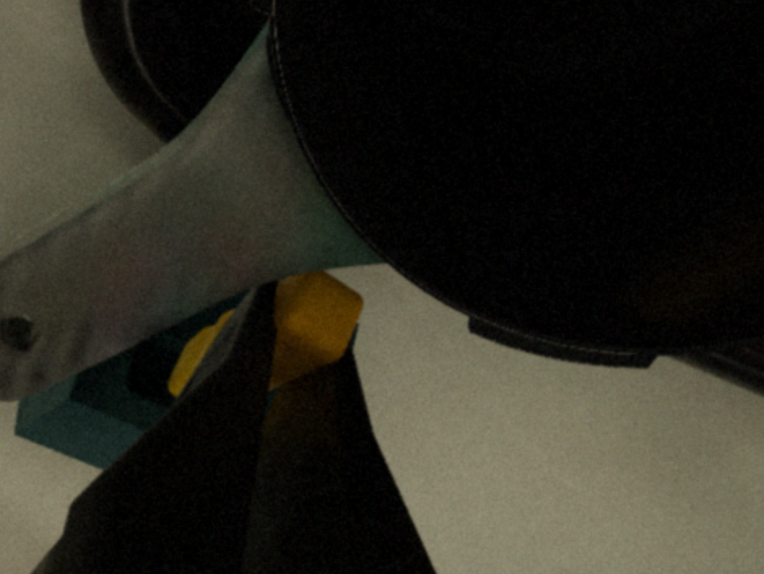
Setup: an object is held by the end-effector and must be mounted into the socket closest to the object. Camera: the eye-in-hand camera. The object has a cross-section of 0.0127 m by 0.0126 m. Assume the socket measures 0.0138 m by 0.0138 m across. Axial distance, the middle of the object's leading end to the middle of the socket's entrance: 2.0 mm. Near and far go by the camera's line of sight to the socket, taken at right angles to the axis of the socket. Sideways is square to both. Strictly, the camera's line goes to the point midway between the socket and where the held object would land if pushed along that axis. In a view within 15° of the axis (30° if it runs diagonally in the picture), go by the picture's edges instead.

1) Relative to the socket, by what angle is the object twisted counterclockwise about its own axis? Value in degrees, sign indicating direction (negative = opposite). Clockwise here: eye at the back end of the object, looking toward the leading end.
-8
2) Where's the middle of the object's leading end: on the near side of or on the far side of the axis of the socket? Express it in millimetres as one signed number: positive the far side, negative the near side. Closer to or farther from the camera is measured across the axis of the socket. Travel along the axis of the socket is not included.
3.5
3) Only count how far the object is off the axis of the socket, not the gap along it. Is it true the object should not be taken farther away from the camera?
Yes
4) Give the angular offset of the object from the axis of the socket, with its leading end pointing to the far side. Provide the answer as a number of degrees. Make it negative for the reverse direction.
0
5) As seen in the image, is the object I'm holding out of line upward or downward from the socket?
downward
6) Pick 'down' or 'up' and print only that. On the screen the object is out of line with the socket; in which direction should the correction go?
up
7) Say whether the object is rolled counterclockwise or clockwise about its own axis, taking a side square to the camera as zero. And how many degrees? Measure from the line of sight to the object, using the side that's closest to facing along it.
Counterclockwise, 33 deg
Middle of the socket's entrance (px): [166, 369]
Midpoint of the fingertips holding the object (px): [288, 321]
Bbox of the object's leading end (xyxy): [161, 341, 230, 418]
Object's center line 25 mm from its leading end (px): [251, 349]
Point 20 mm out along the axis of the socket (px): [207, 344]
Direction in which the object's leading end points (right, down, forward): [-0.43, 0.30, 0.85]
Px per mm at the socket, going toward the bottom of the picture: 5.2
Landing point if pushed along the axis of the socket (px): [192, 382]
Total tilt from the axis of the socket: 0 deg
